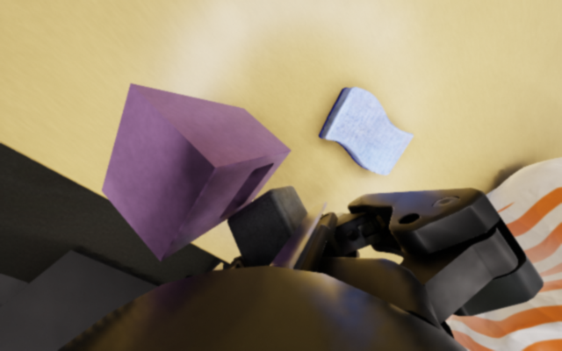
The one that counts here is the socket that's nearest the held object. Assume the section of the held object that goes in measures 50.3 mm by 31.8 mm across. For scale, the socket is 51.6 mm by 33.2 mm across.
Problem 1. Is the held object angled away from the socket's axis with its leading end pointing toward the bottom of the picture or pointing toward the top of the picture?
up
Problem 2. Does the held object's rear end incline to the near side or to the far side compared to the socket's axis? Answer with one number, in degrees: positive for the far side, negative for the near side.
0
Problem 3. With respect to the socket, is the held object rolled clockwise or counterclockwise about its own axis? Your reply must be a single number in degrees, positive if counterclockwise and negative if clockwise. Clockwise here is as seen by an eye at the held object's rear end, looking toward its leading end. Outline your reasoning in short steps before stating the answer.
Across its leading end, its midline runs from (238, 213) to (282, 185)
Matched to the socket, that would run from (239, 213) to (282, 185)
So it's rolled about 0°
Final answer: 0
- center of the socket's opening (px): (247, 190)
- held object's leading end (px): (259, 200)
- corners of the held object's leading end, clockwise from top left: (225, 218), (271, 187), (292, 183), (250, 209)
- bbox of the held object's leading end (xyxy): [225, 183, 292, 218]
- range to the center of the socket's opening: 14.5 cm
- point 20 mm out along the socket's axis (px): (266, 208)
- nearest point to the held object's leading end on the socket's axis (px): (258, 201)
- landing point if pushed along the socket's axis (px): (247, 189)
